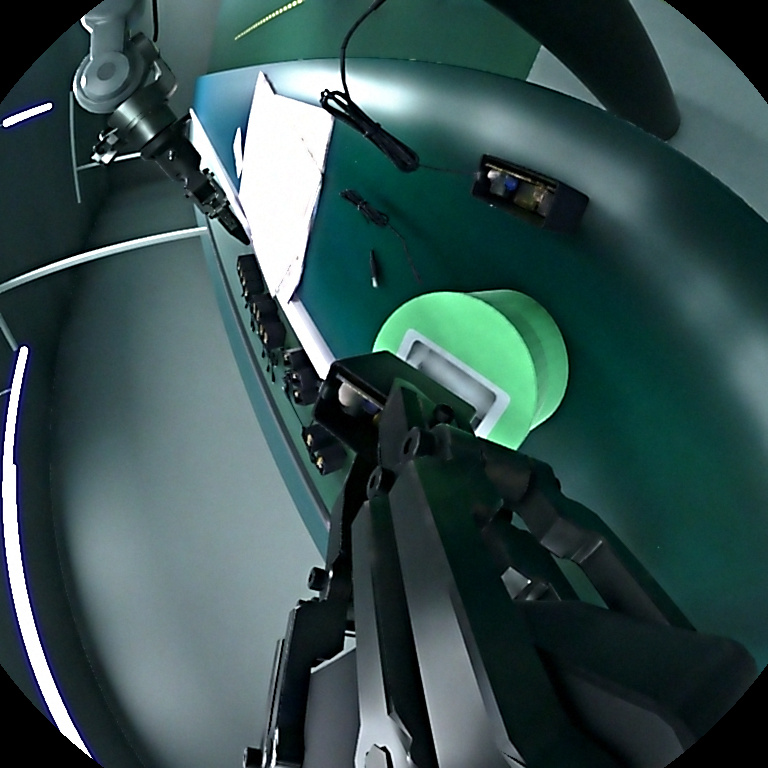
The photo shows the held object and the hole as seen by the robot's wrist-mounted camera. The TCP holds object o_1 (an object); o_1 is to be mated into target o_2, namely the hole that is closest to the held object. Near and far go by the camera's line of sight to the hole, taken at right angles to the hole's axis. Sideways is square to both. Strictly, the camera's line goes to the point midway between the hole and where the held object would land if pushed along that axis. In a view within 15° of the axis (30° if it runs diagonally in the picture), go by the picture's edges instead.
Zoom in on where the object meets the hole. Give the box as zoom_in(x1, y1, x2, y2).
zoom_in(320, 310, 570, 560)
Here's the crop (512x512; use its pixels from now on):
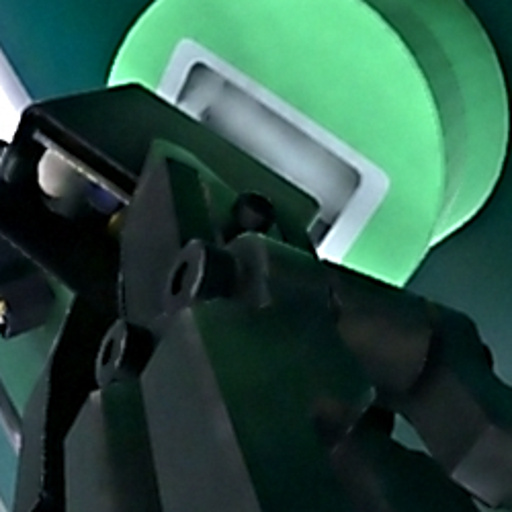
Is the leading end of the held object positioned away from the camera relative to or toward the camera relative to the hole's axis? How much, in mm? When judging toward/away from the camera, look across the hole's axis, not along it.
0.0 mm
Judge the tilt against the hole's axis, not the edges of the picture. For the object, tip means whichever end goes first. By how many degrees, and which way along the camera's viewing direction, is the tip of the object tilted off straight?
10° away from the camera
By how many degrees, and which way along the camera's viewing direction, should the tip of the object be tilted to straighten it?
10° toward the camera
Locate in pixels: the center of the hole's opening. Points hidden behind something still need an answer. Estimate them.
(252, 160)
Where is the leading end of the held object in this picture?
(199, 187)
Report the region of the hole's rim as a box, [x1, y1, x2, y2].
[154, 57, 366, 264]
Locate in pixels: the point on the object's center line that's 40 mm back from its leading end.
(109, 243)
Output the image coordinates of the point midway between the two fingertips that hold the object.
(138, 201)
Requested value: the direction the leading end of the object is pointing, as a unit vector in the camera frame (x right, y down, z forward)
[0.45, -0.18, 0.87]
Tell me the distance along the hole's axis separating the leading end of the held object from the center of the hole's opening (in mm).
25.5 mm
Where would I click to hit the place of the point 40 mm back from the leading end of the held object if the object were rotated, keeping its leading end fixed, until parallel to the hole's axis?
(75, 249)
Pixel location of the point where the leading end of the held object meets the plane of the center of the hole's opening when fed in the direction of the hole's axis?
(252, 160)
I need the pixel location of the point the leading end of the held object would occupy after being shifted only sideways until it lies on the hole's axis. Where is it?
(198, 187)
